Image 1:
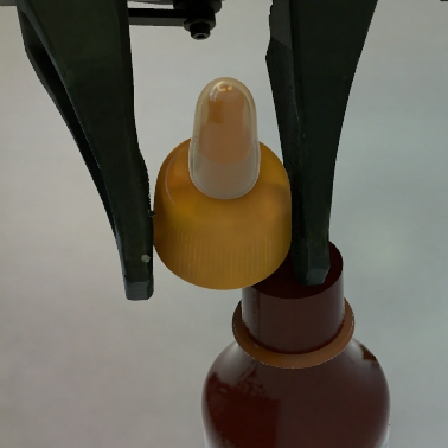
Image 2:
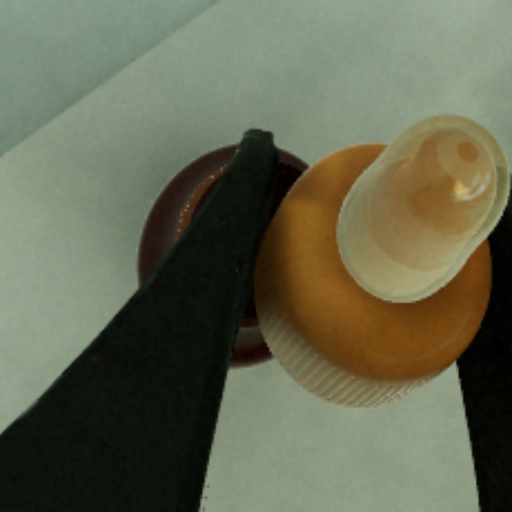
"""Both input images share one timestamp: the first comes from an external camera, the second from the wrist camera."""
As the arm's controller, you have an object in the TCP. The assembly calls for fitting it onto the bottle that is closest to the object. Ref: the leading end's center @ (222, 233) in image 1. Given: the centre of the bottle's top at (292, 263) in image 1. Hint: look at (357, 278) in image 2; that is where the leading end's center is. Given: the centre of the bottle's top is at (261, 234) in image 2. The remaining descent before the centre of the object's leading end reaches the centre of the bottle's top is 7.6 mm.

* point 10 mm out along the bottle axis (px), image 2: (266, 229)
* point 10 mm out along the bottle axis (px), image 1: (291, 231)
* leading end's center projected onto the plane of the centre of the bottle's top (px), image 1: (223, 257)
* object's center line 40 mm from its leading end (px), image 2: (433, 171)
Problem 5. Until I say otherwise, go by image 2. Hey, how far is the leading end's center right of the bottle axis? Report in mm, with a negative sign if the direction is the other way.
15
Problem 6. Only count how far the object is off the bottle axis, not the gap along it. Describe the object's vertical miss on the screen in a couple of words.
Too far down
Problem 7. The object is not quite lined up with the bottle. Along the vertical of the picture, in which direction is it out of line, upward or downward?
Downward
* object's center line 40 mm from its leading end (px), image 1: (228, 123)
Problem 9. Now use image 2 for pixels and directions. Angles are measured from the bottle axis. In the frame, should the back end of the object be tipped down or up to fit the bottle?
down
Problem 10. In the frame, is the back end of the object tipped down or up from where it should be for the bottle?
up
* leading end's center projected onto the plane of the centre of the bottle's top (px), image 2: (347, 279)
